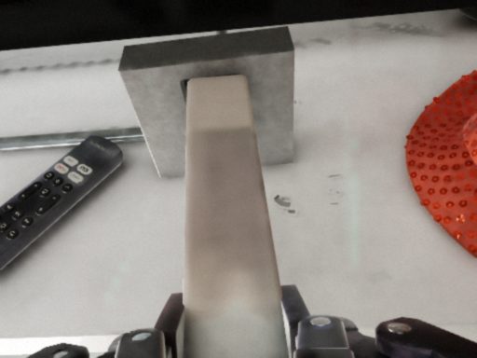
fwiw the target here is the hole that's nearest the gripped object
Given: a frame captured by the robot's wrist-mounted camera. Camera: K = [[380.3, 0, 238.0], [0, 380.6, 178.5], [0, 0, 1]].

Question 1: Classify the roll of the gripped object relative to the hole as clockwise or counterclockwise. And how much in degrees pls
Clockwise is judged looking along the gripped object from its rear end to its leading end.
Clockwise, 3°

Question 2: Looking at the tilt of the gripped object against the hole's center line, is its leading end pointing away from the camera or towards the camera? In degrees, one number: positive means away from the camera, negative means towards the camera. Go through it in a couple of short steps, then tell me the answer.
If it were straight, the gripped object would be seen about 37° from end-on
It's seen about 35° from end-on
Its rear end leans 37 - 35 = 2° towards the camera, so its leading end points away from the camera
Answer: +2

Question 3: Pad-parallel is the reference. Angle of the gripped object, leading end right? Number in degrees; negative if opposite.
-1

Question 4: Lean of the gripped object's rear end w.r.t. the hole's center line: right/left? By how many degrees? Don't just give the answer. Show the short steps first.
Leading end at (218, 94)
50 mm back along its center line: (221, 152)
If it were straight, that would be at (220, 154)
The difference has a component of 0.7 px right
At about 1.97 px/mm, that's 0.7 / 1.97 = 0.4 mm
Its rear end leans asin(0.4 / 50) = 0° that way
Answer: 0°

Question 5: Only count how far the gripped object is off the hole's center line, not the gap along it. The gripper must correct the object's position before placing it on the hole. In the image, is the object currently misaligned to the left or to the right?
To the right

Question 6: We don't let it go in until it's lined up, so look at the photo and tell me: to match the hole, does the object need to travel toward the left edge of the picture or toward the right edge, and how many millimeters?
Toward the left edge, 3.1 mm

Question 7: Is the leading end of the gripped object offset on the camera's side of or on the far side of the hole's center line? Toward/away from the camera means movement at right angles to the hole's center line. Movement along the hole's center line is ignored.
Camera's side

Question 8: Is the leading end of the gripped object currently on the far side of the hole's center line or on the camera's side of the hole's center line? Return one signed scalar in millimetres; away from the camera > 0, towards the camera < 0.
-4.3

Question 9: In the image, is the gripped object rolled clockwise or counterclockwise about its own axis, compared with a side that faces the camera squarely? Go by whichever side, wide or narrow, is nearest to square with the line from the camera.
Counterclockwise

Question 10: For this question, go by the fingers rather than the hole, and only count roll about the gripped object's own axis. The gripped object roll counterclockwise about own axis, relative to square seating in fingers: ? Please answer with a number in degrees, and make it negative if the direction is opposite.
0

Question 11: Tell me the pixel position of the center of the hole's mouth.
(213, 95)

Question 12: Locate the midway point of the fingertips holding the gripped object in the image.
(235, 314)

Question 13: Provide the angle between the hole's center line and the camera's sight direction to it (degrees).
37°

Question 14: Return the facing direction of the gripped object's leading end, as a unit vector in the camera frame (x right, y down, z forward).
[-0.07, -0.74, 0.67]

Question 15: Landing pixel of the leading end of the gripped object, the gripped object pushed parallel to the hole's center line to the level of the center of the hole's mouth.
(218, 89)

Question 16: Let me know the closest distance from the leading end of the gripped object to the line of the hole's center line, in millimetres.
5.3 mm
